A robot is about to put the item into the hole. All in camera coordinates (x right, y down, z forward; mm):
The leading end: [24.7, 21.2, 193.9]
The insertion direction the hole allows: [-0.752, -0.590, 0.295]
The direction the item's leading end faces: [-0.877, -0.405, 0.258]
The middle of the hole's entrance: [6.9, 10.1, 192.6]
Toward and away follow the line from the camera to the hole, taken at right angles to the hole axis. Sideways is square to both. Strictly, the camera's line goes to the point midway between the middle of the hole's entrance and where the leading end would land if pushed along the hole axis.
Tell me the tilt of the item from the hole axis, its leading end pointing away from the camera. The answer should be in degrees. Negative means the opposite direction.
-2

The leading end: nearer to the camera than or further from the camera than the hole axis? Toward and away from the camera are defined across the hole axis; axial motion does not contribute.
further

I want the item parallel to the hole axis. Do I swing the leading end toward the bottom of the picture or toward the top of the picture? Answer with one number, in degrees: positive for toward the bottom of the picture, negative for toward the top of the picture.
-13
